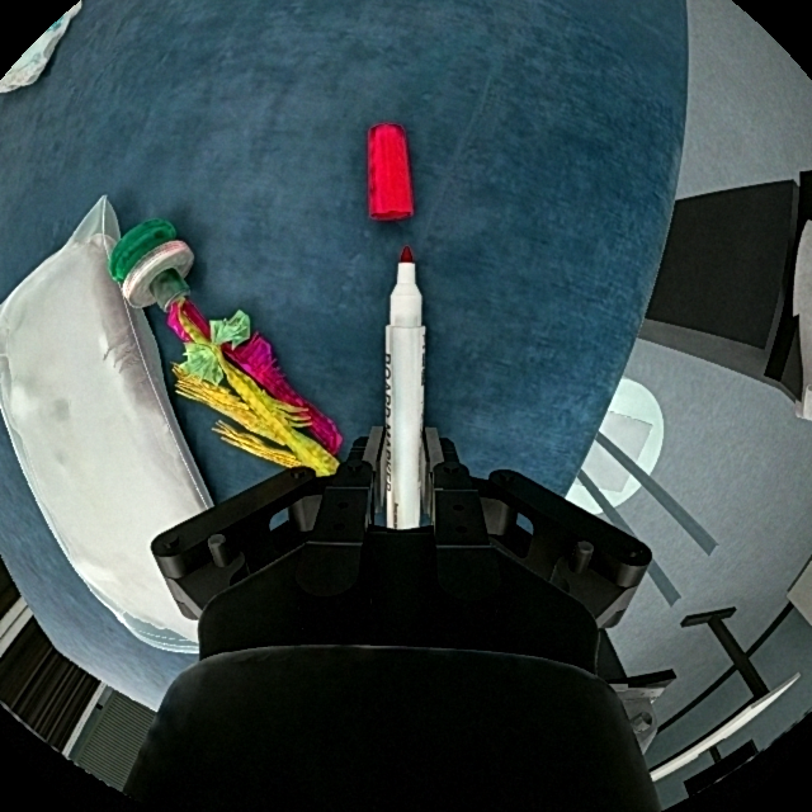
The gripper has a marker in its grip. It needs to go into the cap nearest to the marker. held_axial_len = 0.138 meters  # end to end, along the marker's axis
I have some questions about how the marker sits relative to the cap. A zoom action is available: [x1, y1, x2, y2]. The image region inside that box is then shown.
[330, 170, 470, 310]
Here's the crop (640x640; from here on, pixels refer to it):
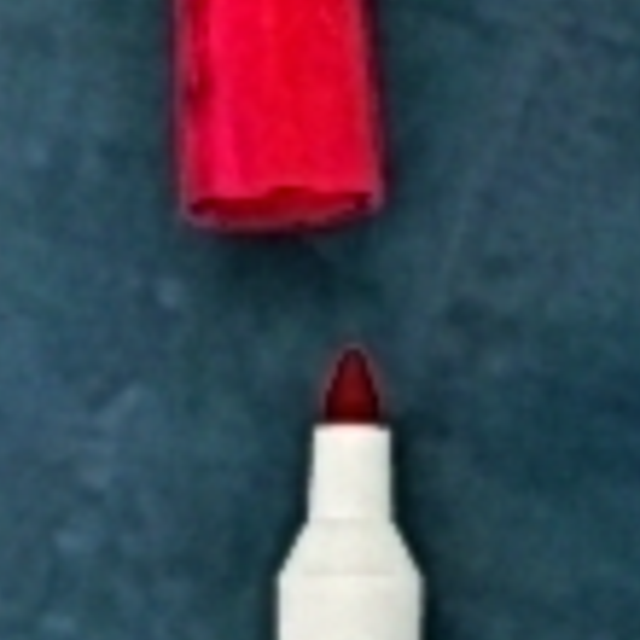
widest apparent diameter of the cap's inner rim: 148 px
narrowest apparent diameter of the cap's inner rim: 29 px
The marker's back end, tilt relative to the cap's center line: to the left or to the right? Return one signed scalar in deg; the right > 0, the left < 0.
-4
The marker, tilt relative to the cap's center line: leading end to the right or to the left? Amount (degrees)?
4° right
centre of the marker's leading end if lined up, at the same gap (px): (292, 356)
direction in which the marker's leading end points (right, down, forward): [0.01, -0.95, -0.30]
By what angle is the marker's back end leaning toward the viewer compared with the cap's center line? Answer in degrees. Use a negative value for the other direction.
2
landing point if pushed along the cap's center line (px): (343, 200)
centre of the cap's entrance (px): (283, 207)
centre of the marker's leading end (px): (352, 350)
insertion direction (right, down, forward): [-0.06, -0.94, -0.32]
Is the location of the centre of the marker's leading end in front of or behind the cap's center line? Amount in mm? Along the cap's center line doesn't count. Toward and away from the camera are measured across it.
Unclear from this view: probably between 9.0 mm in front and 2.0 mm behind. A closer look or another angle would help.
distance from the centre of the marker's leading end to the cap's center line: 5.5 mm
